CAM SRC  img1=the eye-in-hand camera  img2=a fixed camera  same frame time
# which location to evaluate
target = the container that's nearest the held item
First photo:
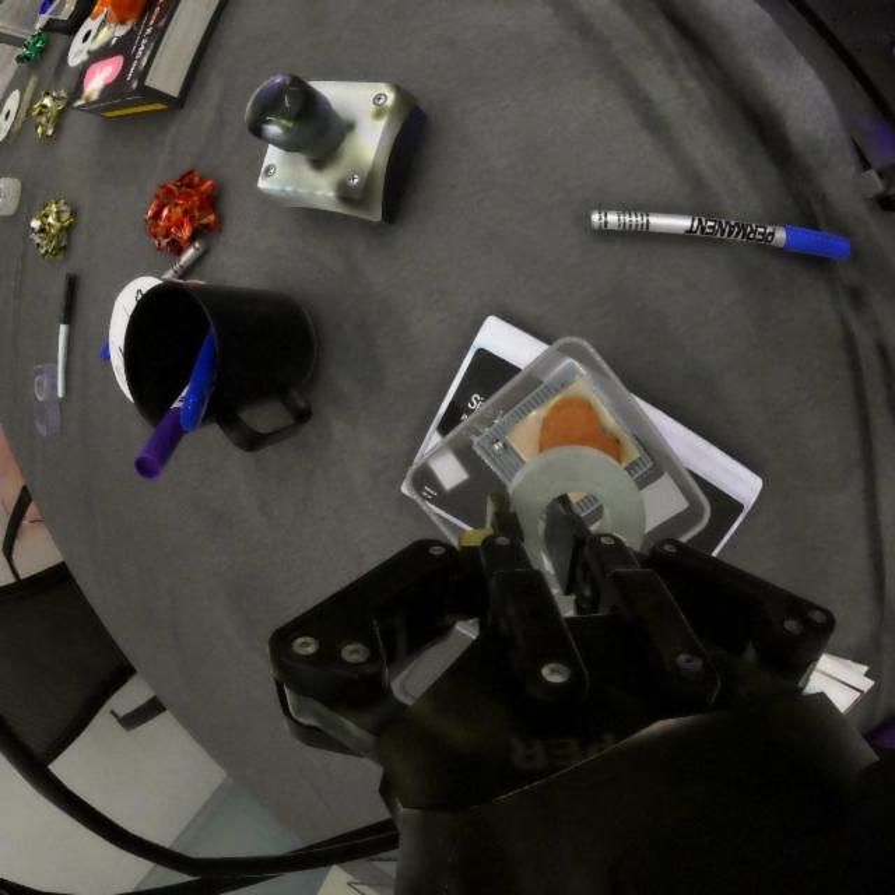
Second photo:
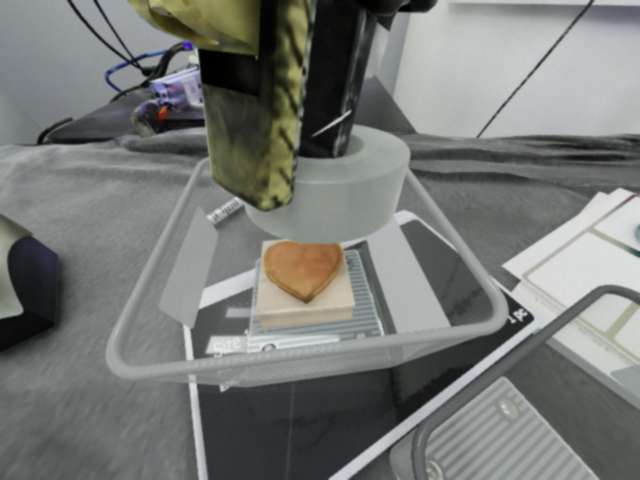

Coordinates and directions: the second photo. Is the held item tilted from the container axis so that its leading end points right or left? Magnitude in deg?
Left, 1°
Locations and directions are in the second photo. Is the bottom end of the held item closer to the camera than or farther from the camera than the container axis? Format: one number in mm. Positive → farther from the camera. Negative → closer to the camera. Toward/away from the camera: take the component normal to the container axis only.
3
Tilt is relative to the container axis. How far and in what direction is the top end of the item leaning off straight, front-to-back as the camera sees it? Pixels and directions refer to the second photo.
7° away from the camera
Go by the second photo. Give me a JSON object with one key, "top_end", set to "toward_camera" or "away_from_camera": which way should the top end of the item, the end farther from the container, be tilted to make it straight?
{"top_end": "toward_camera"}
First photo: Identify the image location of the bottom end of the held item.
[570, 510]
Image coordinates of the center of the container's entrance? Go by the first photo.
[557, 500]
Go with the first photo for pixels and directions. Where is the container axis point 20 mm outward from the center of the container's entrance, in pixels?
[555, 519]
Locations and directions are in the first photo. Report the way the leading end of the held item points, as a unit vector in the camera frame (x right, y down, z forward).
[0.16, -0.20, 0.97]
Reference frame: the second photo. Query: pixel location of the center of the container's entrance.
[306, 209]
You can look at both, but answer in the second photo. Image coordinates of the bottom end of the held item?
[320, 195]
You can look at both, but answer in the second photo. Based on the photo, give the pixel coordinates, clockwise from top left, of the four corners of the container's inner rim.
[204, 156], [388, 145], [515, 319], [99, 372]
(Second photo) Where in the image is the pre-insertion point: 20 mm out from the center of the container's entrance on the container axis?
[302, 159]
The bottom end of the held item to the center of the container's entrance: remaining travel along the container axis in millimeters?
4 mm
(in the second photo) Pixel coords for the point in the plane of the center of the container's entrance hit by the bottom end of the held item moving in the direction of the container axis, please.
[320, 204]
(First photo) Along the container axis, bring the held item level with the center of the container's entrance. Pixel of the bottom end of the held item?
[570, 506]
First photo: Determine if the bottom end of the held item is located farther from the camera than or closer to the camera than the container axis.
Farther
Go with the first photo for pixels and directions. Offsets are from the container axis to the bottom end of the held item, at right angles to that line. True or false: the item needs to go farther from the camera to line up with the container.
False
